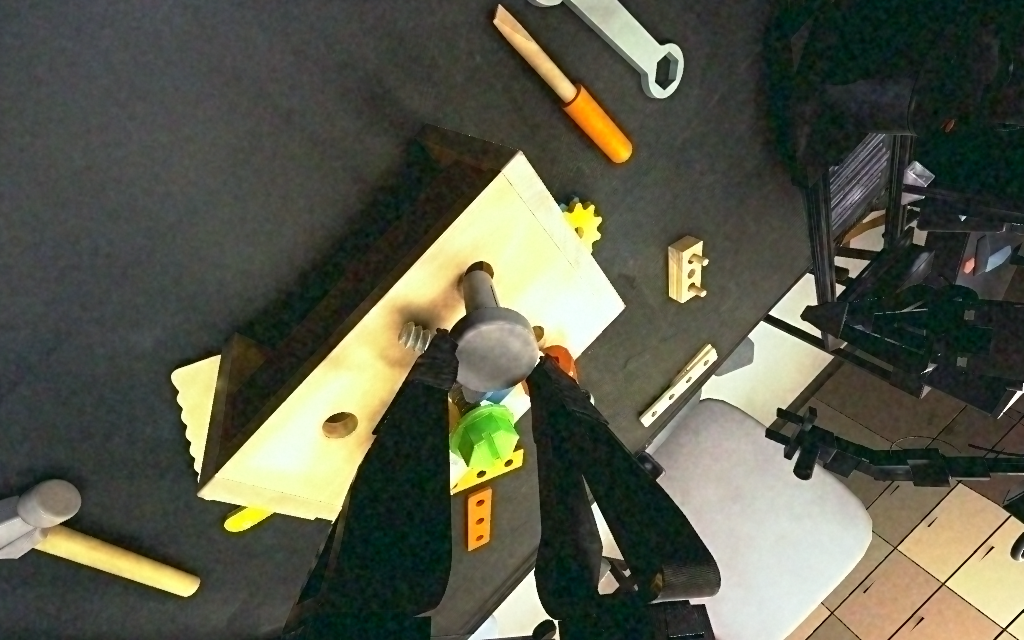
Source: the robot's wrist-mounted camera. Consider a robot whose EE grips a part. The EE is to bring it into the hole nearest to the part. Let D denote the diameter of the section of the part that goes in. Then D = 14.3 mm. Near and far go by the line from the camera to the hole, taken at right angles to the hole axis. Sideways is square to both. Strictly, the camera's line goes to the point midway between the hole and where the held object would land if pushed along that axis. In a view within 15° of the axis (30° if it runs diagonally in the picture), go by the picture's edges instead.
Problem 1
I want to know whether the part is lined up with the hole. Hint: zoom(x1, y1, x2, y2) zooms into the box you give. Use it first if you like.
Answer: zoom(400, 200, 580, 380)
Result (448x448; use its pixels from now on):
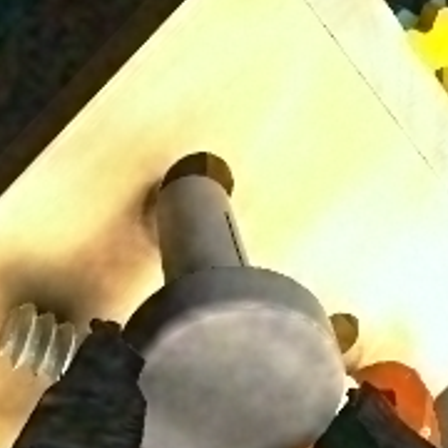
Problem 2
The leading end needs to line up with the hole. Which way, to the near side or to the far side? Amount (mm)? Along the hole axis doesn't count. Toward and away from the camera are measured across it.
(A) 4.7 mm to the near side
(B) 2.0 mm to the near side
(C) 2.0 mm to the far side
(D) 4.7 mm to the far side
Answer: C
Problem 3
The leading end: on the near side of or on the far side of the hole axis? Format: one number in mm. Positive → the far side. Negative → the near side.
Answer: -2.0
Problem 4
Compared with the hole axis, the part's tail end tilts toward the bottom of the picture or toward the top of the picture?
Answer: Down
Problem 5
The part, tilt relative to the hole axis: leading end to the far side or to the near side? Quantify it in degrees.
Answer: Far side, 9.0°
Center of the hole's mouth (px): [196, 190]
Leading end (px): [192, 208]
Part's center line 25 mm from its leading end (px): [209, 282]
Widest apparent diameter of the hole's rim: 80 px
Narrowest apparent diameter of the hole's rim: 67 px
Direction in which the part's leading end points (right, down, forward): [-0.18, -0.56, 0.81]
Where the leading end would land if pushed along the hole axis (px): [179, 195]
